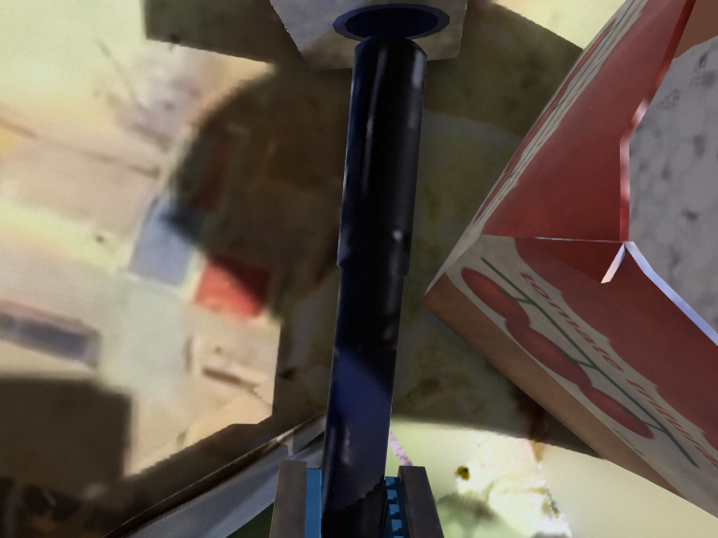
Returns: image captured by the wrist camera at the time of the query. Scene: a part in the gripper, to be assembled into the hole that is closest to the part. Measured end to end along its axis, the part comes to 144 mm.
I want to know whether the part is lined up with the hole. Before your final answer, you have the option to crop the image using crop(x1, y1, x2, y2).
crop(170, 0, 520, 350)
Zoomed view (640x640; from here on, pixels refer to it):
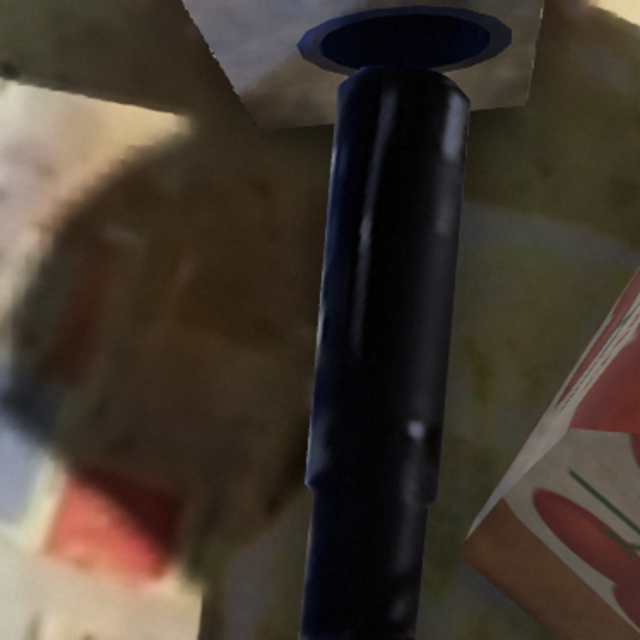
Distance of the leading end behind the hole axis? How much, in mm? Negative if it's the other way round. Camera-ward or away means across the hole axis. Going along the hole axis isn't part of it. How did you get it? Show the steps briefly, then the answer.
Leading end at x=405, y=79, hole at x=405, y=44
Gap along the axis ≈ 1.6 mm
Pushed straight in, it lands at x=404, y=66
Its miss has a component of 22.0 px away from the viewer
Scale that way ≈ 3.43 px/mm
Offset = 22.0 / 3.43 = 6.4 mm
Answer: 6.4
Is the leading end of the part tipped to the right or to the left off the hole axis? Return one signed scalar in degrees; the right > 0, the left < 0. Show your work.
Leading end at x=405, y=79
50 mm back along its center line: x=366, y=484
If it were straight, that would be at x=426, y=485
The difference has a component of 60.0 px to the left
At about 8.14 px/mm, that's 60.0 / 8.14 = 7.4 mm
Its back end leans asin(7.4 / 50) = 9° that way, so its leading end points to the right
Answer: 9
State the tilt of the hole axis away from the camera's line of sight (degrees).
67°
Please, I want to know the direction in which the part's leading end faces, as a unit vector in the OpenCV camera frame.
[0.09, -1.00, 0.00]
